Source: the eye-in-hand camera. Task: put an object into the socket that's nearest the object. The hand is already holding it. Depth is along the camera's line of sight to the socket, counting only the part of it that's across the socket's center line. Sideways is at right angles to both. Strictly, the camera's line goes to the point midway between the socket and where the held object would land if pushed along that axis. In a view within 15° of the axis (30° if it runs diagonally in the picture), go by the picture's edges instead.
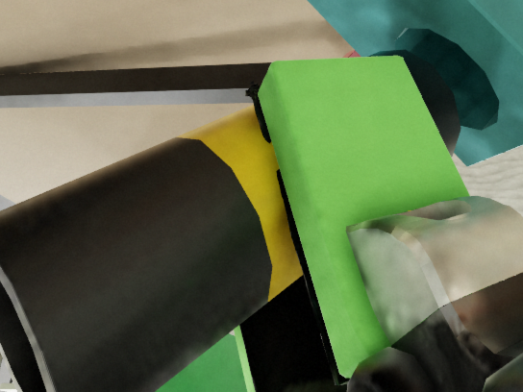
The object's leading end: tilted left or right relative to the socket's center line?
Right
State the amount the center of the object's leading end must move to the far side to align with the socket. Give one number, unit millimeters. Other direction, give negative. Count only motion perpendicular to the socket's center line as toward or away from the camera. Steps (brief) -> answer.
Leading end at (406,109), socket at (444,80)
Gap along the axis ≈ 8.7 mm
Pushed straight in, it lands at (432,83)
Its miss has a component of 10.6 px to the far side
Scale that way ≈ 2.26 px/mm
Offset = 10.6 / 2.26 = 4.7 mm
Answer: -4.7
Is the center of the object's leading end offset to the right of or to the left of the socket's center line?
Left
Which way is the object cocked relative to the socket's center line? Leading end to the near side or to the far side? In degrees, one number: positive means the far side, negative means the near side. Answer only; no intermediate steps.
22
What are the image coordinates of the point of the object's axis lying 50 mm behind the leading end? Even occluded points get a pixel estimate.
(185,239)
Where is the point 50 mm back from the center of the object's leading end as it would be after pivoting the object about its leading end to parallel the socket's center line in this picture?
(207,313)
